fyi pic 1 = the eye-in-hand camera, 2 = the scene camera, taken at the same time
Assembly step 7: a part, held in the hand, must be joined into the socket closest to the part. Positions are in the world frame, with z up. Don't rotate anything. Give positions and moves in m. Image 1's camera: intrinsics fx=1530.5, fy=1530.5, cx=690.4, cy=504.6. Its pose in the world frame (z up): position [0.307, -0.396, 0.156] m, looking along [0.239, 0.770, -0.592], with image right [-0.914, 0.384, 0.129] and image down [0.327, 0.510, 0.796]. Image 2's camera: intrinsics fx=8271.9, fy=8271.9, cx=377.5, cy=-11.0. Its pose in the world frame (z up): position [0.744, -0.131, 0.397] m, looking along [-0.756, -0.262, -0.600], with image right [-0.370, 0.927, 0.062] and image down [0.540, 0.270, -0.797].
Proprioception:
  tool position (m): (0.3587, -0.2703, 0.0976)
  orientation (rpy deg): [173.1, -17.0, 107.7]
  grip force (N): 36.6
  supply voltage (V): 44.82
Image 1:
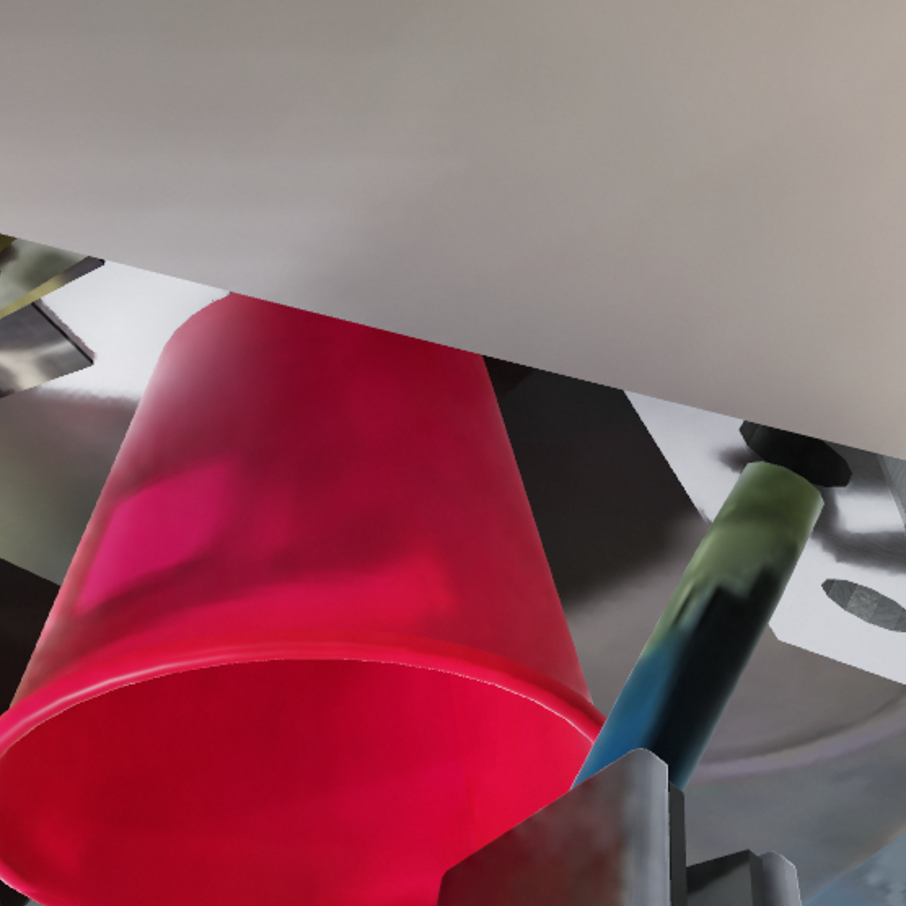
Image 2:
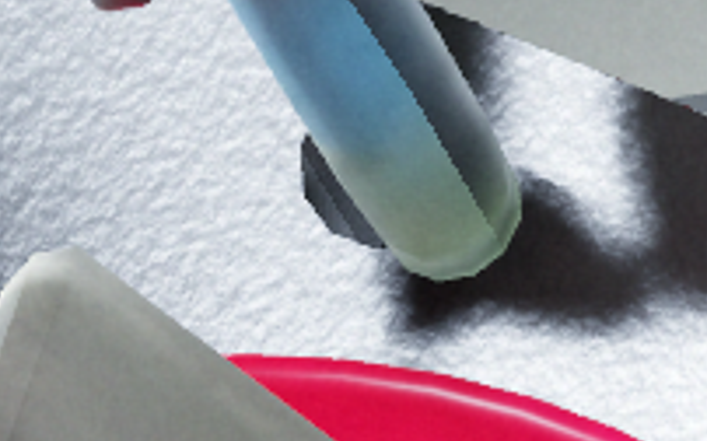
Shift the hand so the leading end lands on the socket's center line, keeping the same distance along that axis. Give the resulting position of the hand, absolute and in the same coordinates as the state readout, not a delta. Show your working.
Now at (0.3587, -0.2703, 0.0976)
Move by (-0.0024, -0.0056, 0.0018)
x: 0.3587 - 0.0024 = 0.3563
y: -0.2703 - 0.0056 = -0.2759
z: 0.0976 + 0.0018 = 0.0994
Answer: (0.3563, -0.2759, 0.0994)

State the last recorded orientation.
[173.1, -17.0, 107.7]
